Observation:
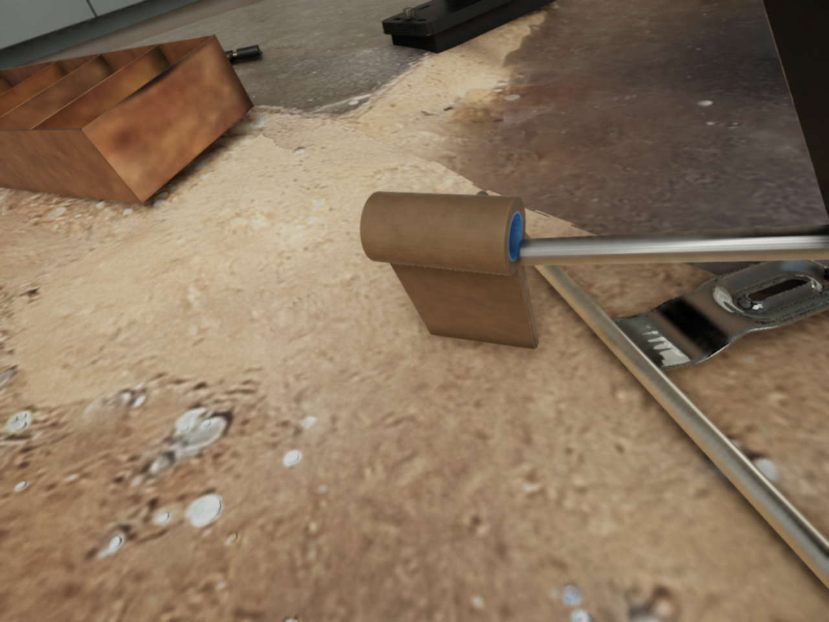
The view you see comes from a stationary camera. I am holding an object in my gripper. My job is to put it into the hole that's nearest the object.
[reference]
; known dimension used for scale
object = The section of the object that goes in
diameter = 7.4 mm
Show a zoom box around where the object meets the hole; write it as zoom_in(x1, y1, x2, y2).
zoom_in(460, 180, 630, 350)
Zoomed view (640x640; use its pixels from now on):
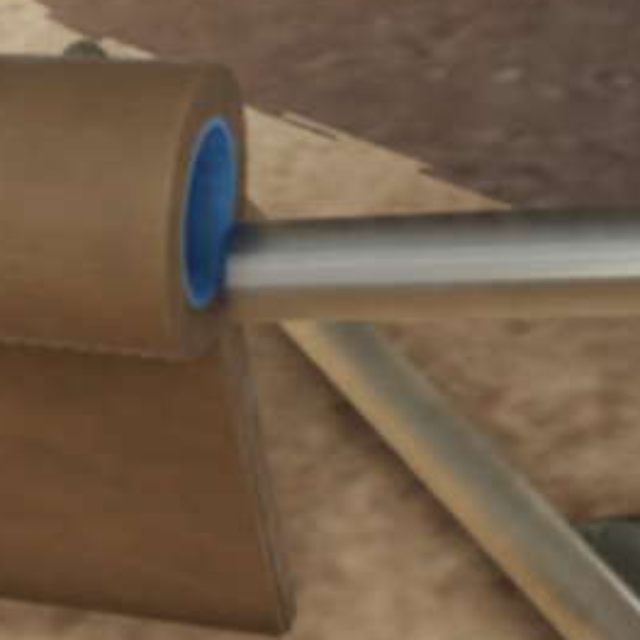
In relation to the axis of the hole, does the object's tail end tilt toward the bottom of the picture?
no
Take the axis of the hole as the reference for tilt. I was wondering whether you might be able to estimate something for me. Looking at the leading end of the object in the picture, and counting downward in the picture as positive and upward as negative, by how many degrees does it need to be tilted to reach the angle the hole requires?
-6.5°
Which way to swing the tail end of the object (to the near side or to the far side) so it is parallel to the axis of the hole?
far side
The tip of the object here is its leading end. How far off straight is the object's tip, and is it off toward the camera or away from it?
4.4°, away from the camera
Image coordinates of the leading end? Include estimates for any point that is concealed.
[224, 272]
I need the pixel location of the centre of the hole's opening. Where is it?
[209, 212]
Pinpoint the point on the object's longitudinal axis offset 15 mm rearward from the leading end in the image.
[430, 266]
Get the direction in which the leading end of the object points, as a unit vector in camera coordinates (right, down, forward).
[-0.86, -0.03, 0.51]
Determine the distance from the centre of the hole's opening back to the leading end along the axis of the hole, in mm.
1.6
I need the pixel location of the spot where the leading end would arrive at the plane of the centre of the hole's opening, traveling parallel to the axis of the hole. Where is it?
[202, 270]
